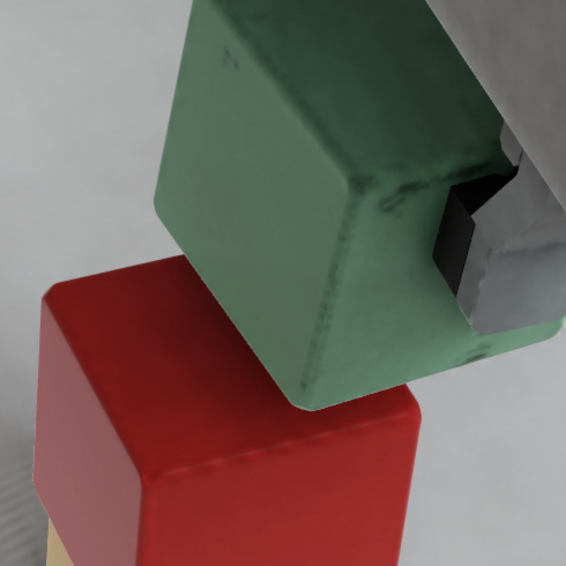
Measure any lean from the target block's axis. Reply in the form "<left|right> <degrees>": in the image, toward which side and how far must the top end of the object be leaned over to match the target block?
left 5
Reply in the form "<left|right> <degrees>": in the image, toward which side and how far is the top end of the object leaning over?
right 5
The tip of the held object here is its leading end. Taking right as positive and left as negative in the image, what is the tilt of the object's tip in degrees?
-5°
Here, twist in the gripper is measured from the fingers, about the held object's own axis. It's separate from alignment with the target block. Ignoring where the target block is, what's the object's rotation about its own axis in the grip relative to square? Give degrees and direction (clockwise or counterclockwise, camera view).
7° counterclockwise
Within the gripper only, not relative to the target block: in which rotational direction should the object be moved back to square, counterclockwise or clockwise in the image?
Clockwise
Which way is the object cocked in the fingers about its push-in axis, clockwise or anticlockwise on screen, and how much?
anticlockwise, 7°
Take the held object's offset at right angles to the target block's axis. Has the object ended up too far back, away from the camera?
No
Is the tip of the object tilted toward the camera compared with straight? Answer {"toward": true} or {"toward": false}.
{"toward": false}
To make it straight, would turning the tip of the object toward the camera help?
Yes
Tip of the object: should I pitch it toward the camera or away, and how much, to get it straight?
Toward, 2°
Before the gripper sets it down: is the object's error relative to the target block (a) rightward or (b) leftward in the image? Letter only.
a
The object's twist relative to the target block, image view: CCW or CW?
CCW
